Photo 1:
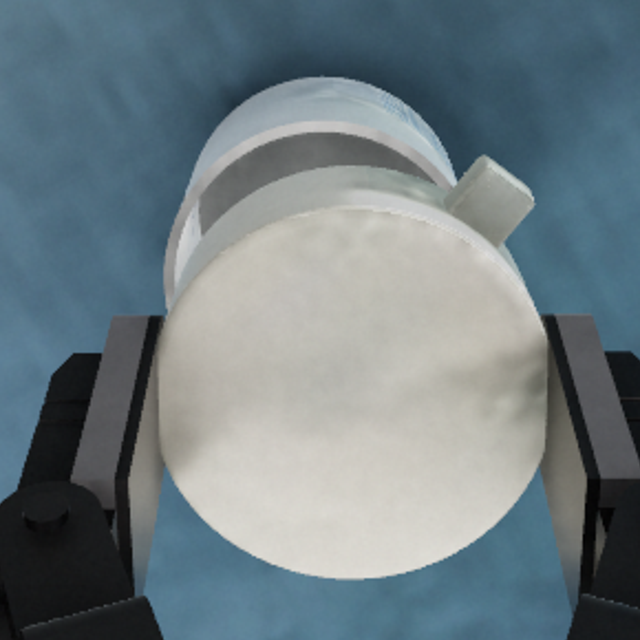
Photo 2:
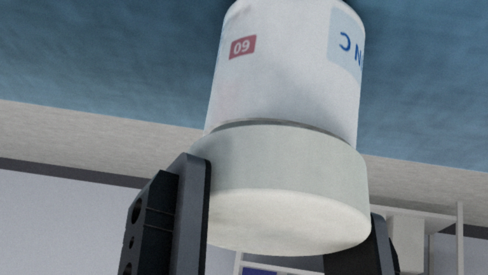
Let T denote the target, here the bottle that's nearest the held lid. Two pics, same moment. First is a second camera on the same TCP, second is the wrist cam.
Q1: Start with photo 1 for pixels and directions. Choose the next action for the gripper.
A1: Tilt the held lid's rear end 8° nearer to the camera, pivoting on its leading end. Shift the held lid 3.9 mm to the left and 6.4 mm nearer to the camera. Then push it straight on.
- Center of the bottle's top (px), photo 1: (323, 278)
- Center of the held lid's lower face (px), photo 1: (350, 337)
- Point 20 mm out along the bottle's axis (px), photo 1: (322, 318)
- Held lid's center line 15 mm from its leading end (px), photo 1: (352, 386)
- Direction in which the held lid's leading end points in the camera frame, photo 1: [-0.01, -0.21, 0.98]
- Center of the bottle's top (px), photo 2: (277, 149)
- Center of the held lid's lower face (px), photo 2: (274, 168)
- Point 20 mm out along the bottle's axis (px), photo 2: (269, 211)
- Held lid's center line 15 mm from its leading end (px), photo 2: (271, 216)
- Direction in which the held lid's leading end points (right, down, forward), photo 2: [0.08, -0.88, 0.47]
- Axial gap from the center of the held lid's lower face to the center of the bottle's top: 8.7 mm
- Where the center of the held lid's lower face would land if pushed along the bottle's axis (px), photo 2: (278, 141)
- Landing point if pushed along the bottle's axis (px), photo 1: (349, 318)
